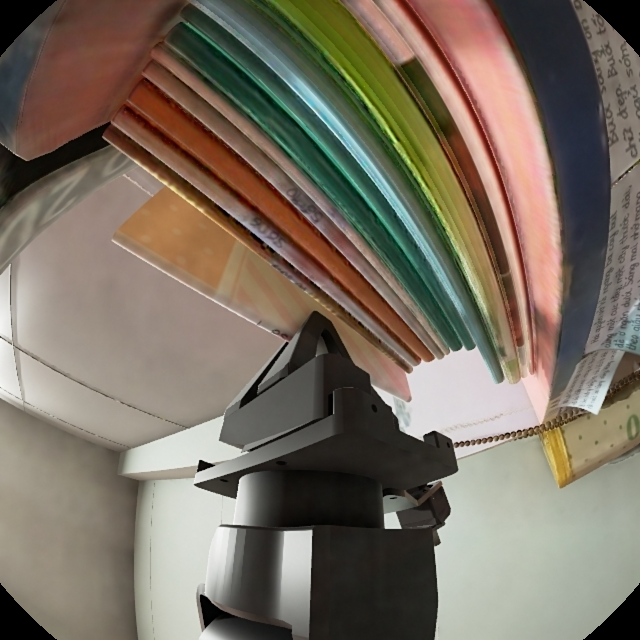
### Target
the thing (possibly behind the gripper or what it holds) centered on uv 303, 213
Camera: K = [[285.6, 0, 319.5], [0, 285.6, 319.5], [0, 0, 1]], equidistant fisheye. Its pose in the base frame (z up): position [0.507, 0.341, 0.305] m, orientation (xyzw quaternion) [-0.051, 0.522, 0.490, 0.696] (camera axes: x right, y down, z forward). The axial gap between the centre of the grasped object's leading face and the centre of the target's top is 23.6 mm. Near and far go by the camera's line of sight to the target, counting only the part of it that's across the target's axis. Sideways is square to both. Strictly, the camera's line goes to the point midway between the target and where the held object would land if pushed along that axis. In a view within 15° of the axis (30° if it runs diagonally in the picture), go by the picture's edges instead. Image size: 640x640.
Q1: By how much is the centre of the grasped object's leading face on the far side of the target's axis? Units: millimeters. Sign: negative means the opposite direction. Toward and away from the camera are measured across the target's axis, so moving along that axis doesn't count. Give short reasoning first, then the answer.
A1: Leading end at (303, 259), target at (303, 213)
Gap along the axis ≈ 23.6 mm
Pushed straight on, it lands at (329, 241)
Its miss has a component of 4.0 px farther from the camera
Scale that way ≈ 0.44 px/mm
Offset = 4.0 / 0.44 = 9.1 mm
=> 9.1
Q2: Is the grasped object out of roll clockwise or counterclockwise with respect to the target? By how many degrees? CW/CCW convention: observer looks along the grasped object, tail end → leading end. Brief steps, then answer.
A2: Across its leading end, its midline runs from (178, 175) to (392, 325)
Matched to the target, that would run from (173, 180) to (389, 317)
So it's rolled about 5° counterclockwise
=> counterclockwise, 5°
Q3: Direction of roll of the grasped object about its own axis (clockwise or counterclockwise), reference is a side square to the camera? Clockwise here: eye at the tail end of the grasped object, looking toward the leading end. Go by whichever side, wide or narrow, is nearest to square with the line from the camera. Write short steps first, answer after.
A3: Across its leading end, its midline runs from (178, 175) to (392, 325)
Square to the camera, that would run from (206, 165) to (396, 356)
So it's rolled about 22° clockwise
=> clockwise
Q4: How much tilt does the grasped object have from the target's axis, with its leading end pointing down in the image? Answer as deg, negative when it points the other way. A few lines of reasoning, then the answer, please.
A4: Leading end at (303, 259)
10 mm back along its center line: (294, 268)
If it were straight, that would be at (293, 266)
The difference has a component of 2.0 px down in the image
At about 1.34 px/mm, that's 2.0 / 1.34 = 1.5 mm
Its tail end leans asin(1.5 / 10) = 9° that way, so its leading end points up in the image
=> -9
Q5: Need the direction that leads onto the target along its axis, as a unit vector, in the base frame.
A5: [0.00, 0.00, -1.00]
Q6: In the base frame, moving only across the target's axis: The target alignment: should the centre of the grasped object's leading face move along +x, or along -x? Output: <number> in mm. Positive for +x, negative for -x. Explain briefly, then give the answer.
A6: Move down in the image ≈ -26.0 mm, along [-0.40, 0.92, 0.00]
Move farther from the camera ≈ -9.2 mm, along [0.92, 0.40, 0.00]
x: -26.0 × -0.4 + -9.2 × 0.92 = 1.9 mm
=> 1.9
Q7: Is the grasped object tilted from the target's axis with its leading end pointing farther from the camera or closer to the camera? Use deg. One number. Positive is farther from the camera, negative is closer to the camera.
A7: -1
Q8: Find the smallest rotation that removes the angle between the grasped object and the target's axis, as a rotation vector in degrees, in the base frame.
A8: [8, 2, 0]
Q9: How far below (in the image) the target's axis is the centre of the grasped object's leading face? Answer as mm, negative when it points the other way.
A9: 26.0
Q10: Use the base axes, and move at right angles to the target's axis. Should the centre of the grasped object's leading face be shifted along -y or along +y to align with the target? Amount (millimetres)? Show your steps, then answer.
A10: Move down in the image ≈ -26.0 mm, along [-0.40, 0.92, 0.00]
Move farther from the camera ≈ -9.2 mm, along [0.92, 0.40, 0.00]
y: -26.0 × 0.92 + -9.2 × 0.4 = -27.6 mm
=> -y, 27.6 mm
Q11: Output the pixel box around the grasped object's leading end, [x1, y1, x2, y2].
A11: [114, 150, 412, 400]
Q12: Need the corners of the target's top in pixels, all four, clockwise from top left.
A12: (99, 138), (211, 89), (368, 246), (405, 375)
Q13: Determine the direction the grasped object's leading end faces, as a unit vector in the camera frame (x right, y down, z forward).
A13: [0.67, -0.54, -0.50]
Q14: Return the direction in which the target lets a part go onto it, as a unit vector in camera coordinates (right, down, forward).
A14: [0.78, -0.44, -0.45]
